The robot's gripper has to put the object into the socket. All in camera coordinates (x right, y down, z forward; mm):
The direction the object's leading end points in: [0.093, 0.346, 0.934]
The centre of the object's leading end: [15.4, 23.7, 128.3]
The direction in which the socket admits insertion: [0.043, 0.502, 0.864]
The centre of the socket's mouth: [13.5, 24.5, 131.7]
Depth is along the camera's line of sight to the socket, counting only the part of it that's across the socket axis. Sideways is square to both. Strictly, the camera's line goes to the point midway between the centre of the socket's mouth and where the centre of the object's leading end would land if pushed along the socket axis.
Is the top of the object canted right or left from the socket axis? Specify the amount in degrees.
left, 1 degree

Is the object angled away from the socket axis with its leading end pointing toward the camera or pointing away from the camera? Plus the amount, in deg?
away, 10 degrees

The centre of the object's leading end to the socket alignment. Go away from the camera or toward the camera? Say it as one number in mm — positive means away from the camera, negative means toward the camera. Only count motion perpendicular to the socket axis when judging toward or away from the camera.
1

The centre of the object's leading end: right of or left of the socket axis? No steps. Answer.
right
